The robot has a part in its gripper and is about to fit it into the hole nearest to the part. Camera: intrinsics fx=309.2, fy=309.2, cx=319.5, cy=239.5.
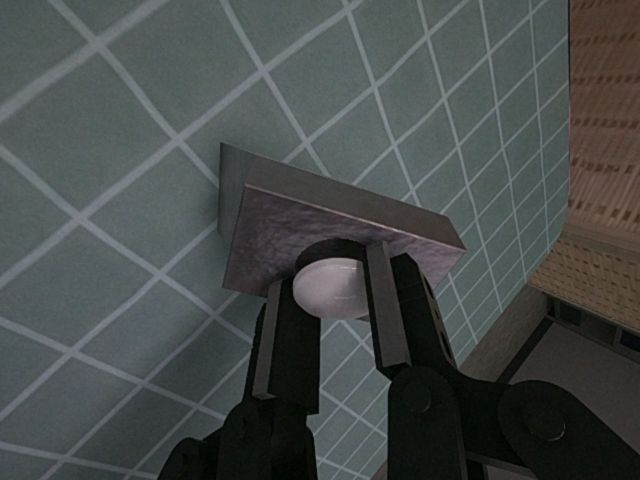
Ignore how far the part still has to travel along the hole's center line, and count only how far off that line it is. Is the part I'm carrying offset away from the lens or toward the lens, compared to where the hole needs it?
It's offset toward the lens.
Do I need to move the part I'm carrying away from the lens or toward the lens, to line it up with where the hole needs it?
I need to move it away from the lens.
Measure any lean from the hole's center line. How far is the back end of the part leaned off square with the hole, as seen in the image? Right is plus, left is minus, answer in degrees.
-2°
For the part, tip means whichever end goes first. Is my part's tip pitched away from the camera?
No.
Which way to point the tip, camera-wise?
Away from the camera.
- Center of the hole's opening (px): [336, 272]
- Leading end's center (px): [338, 276]
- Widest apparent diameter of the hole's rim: 86 px
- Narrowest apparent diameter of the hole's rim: 62 px
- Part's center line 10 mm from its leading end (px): [338, 301]
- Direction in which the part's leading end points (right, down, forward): [0.03, -0.70, 0.71]
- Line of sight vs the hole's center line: 44°
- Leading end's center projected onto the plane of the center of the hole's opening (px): [337, 266]
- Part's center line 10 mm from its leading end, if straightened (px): [339, 298]
